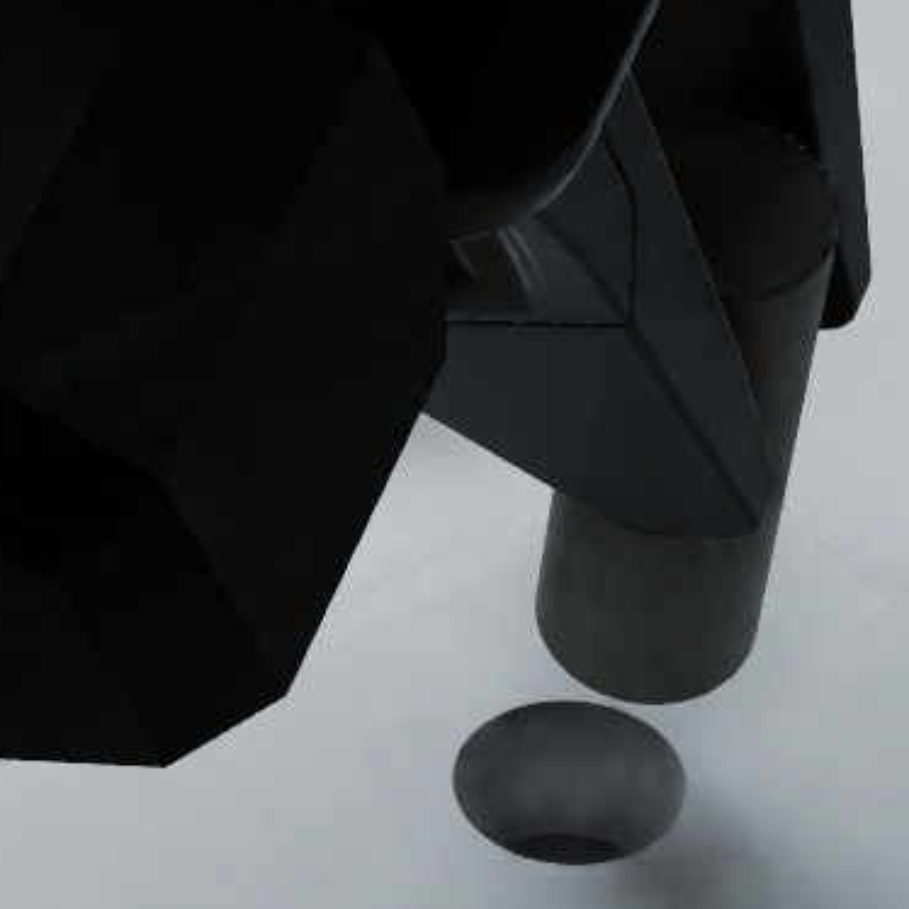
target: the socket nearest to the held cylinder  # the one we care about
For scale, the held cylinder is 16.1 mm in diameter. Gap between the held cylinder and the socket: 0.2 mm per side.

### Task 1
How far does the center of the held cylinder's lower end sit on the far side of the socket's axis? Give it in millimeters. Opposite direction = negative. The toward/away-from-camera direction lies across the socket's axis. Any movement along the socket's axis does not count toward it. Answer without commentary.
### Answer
5

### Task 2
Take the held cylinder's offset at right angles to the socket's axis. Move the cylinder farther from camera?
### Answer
No

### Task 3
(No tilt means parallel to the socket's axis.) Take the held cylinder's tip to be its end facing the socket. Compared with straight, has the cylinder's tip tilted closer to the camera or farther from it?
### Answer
Farther from the camera.

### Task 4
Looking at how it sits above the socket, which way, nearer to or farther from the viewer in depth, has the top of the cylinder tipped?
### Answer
Toward the viewer
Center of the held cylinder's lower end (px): x=645, y=615
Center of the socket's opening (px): x=569, y=781
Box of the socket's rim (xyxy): [453, 701, 685, 862]
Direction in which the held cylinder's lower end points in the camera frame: [-0.05, 0.57, 0.82]
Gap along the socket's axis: 12 mm
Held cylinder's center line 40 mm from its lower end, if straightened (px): x=674, y=192
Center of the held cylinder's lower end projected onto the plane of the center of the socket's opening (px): x=637, y=737
